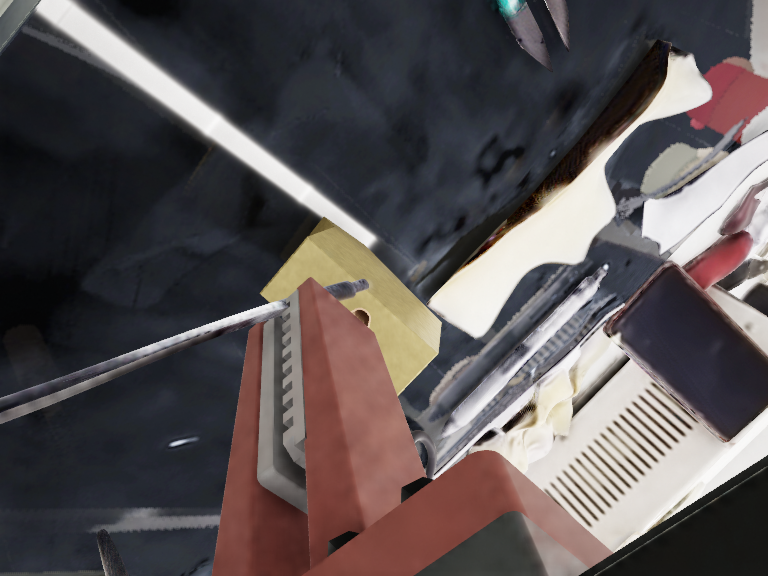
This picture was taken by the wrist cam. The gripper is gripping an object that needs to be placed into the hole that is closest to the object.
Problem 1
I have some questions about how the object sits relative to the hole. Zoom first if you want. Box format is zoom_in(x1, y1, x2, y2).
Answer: zoom_in(260, 180, 440, 360)
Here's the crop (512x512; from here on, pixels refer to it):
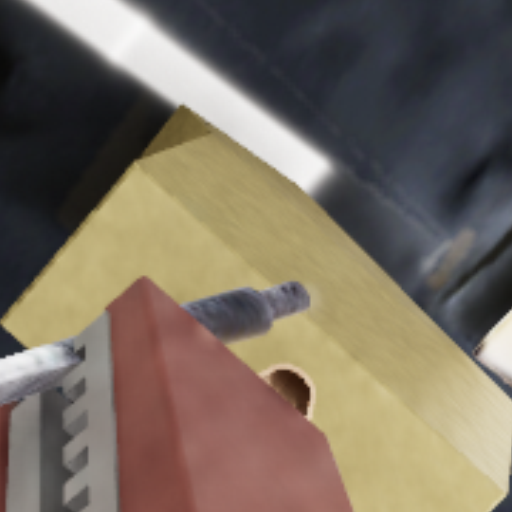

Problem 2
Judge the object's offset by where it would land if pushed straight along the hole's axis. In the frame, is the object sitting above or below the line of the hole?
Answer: Above

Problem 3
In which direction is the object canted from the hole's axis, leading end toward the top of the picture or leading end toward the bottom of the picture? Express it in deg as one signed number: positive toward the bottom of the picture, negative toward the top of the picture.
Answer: +1

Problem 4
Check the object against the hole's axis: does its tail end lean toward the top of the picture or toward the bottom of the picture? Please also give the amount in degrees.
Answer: 1 degree up

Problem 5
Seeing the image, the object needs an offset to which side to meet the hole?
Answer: The left

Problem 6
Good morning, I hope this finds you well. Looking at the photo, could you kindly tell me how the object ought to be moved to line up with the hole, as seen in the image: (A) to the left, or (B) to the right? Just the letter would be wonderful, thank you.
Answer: A

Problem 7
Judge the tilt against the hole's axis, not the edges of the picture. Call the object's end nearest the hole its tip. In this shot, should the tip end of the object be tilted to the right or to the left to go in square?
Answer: It should be tilted to the left.
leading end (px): (298, 295)
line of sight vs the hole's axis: 16 degrees
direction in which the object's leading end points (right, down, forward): [0.37, -0.14, 0.92]
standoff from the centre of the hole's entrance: 5.4 mm
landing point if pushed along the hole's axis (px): (307, 285)
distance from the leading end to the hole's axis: 10.8 mm
